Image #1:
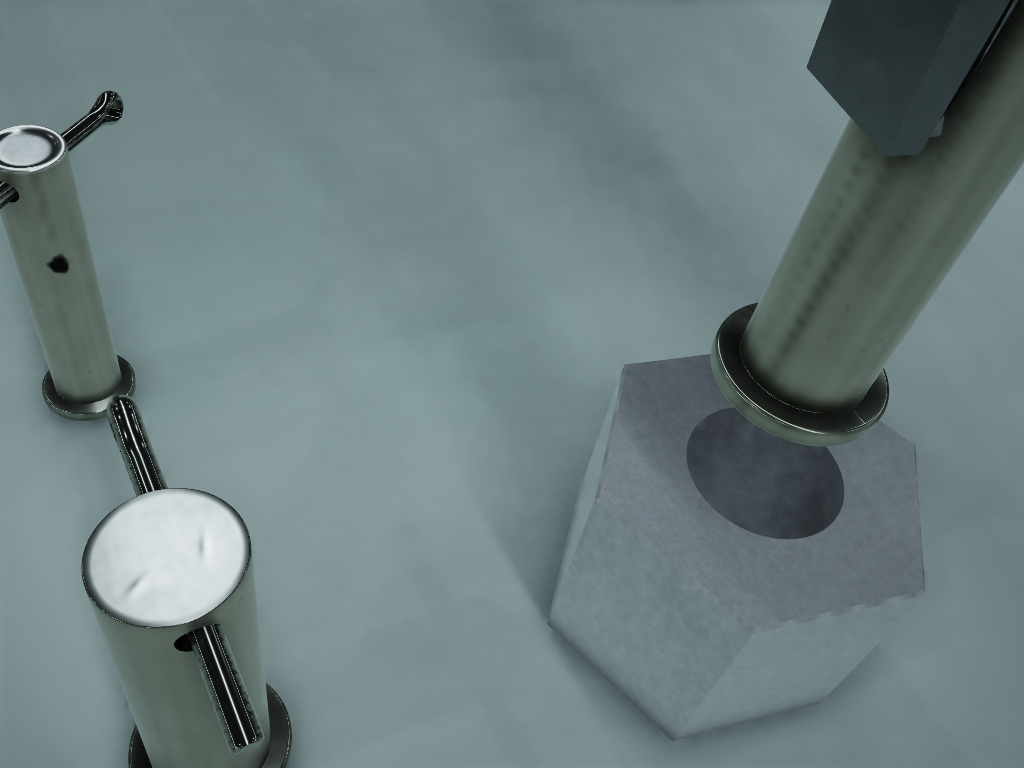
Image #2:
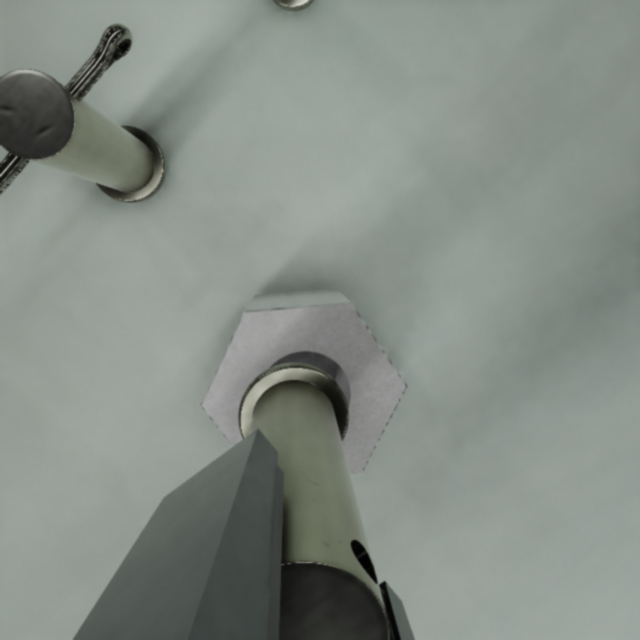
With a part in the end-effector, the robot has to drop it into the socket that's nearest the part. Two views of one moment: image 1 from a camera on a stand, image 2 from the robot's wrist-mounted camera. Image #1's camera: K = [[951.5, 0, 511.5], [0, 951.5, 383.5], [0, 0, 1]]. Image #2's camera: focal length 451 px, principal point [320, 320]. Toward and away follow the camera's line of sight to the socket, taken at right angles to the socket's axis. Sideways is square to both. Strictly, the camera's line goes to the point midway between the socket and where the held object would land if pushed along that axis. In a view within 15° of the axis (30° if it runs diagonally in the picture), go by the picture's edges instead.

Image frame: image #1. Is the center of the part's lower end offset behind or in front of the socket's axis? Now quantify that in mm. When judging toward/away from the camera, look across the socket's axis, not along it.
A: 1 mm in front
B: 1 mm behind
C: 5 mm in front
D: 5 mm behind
C
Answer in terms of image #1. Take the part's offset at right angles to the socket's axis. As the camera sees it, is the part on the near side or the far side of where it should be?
the near side
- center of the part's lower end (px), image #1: [795, 377]
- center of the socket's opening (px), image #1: [765, 469]
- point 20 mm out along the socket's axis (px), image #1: [809, 395]
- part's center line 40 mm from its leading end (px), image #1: [922, 158]
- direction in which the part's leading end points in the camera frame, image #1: [-0.16, 0.64, 0.75]
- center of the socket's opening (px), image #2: [305, 396]
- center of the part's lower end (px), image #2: [293, 414]
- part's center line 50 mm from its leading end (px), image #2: [296, 550]
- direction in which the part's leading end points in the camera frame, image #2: [-0.06, -0.17, 0.98]
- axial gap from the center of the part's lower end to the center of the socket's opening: 26 mm
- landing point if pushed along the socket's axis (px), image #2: [292, 382]
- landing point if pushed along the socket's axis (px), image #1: [738, 477]
